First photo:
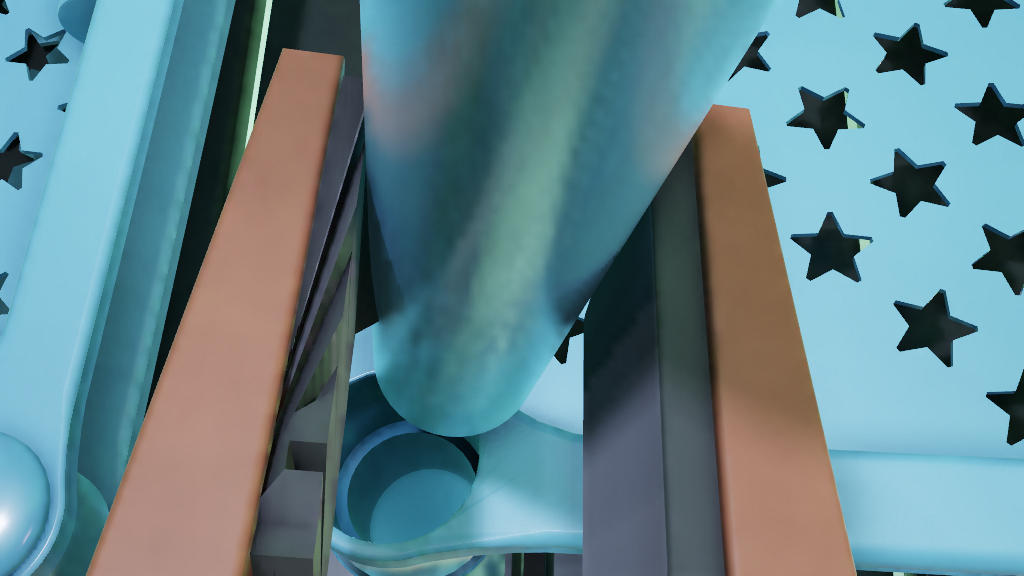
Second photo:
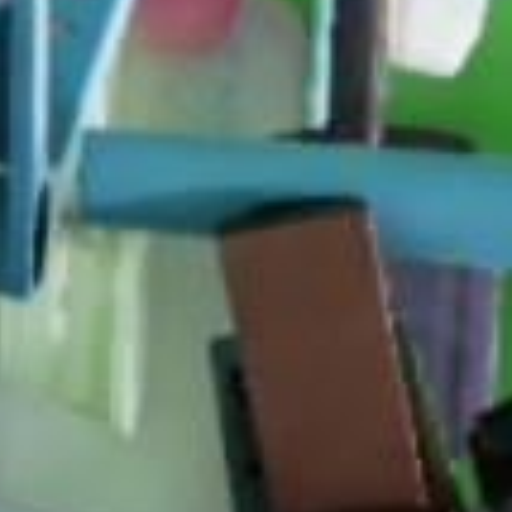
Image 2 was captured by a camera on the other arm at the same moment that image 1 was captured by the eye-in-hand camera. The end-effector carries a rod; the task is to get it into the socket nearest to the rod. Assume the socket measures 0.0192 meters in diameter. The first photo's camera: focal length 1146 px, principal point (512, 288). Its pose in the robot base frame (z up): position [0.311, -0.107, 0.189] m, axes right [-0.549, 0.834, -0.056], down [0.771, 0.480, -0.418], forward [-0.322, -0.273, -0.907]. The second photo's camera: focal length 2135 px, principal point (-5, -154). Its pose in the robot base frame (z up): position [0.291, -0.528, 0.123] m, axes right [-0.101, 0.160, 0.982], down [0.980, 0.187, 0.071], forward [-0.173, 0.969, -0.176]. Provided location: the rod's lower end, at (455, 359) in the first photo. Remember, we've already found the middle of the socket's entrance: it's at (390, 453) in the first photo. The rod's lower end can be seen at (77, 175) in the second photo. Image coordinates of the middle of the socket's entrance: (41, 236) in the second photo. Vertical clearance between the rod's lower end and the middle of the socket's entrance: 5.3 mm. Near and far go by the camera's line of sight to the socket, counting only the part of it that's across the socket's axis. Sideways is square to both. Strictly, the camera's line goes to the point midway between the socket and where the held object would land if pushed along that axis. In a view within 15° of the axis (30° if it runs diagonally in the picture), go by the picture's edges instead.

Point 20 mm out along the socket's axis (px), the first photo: (357, 392)
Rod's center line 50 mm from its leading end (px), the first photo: (509, 159)
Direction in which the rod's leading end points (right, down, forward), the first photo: [-0.12, 0.33, 0.94]
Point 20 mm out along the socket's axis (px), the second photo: (152, 248)
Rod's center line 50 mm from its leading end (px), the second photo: (352, 198)
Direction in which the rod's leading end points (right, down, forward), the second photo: [-1.00, -0.09, -0.02]
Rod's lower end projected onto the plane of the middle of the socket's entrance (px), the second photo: (48, 172)
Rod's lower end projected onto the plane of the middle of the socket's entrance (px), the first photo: (459, 376)
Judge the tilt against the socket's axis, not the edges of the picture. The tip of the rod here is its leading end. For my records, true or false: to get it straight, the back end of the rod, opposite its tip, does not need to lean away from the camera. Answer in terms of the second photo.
True
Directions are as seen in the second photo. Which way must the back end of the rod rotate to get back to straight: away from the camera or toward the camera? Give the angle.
Toward the camera, 11.4°
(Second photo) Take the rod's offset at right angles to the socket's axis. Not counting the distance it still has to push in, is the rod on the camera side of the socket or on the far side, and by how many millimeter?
On the far side, 1.5 mm.
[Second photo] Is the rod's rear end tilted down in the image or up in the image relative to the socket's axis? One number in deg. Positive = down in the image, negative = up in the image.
-0.9
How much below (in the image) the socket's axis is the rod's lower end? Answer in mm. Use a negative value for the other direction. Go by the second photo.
-11.5
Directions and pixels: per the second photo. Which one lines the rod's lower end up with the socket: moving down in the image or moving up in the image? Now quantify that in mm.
Down, 11.5 mm
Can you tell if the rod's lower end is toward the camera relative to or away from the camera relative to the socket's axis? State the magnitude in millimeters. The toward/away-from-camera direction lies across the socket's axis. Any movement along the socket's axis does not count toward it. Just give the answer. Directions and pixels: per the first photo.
Away, 5.4 mm
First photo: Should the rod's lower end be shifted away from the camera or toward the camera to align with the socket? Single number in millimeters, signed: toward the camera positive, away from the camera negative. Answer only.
5.4
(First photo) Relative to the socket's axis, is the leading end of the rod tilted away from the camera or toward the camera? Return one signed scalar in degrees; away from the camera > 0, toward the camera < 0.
8.9
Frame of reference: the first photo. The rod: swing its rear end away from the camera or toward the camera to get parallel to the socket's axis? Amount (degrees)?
Away, 8.9 degrees
